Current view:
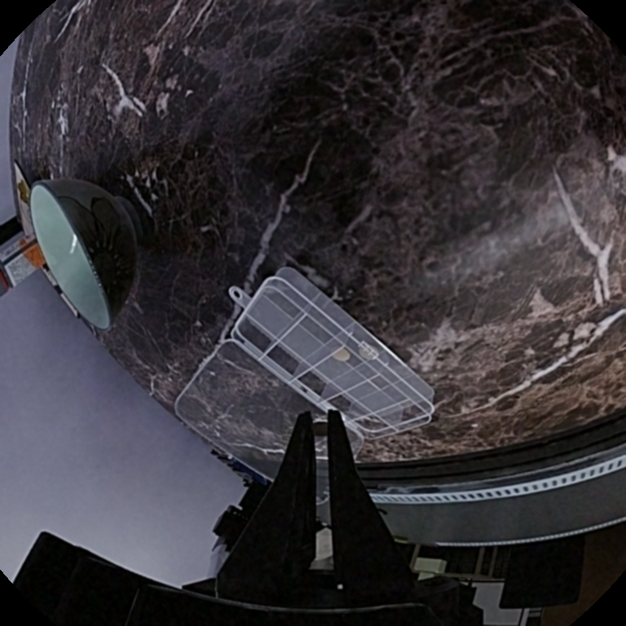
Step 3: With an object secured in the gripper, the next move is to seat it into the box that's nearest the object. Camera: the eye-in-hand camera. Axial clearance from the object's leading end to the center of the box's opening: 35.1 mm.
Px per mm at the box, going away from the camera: 1.1
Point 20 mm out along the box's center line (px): (332, 399)
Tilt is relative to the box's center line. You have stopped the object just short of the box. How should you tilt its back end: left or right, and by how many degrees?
Left, 22°
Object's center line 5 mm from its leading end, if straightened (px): (317, 432)
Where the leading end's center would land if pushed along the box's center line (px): (344, 371)
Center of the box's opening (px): (344, 370)
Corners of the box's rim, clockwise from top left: (313, 367), (345, 346), (378, 373), (344, 391)
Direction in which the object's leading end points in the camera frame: [0.00, -0.68, 0.73]
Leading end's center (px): (321, 423)
